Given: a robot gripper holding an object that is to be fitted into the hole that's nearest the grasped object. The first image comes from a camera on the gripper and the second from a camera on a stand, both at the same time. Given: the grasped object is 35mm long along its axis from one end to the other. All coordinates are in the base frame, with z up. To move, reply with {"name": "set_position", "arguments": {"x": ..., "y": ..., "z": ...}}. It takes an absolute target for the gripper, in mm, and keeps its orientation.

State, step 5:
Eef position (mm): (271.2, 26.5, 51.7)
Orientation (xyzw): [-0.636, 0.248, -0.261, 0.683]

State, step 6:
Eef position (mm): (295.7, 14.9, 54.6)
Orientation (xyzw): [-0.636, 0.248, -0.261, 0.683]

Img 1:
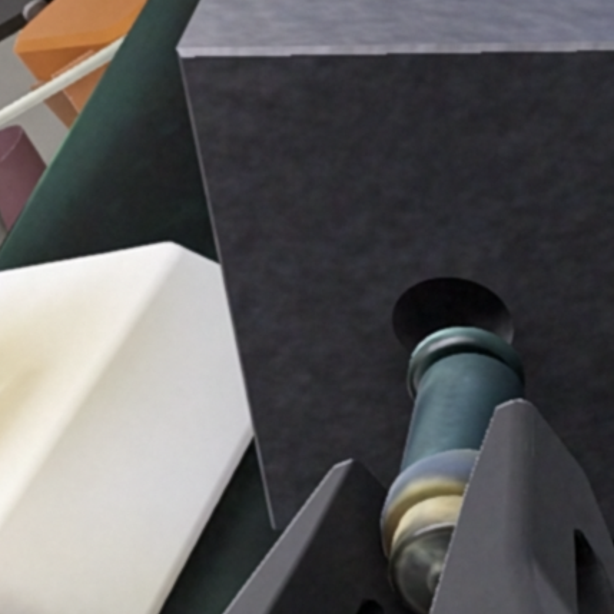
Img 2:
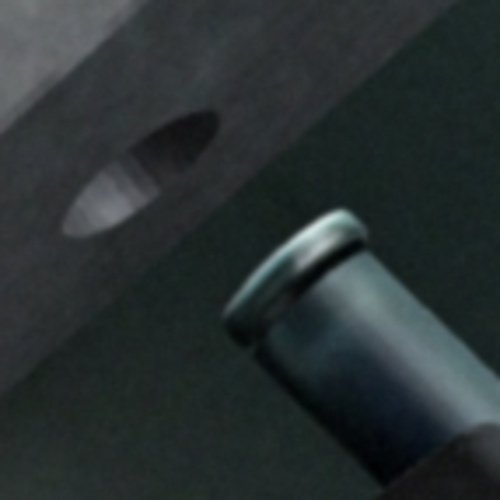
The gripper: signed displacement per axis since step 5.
(24.5, -11.6, 2.9)
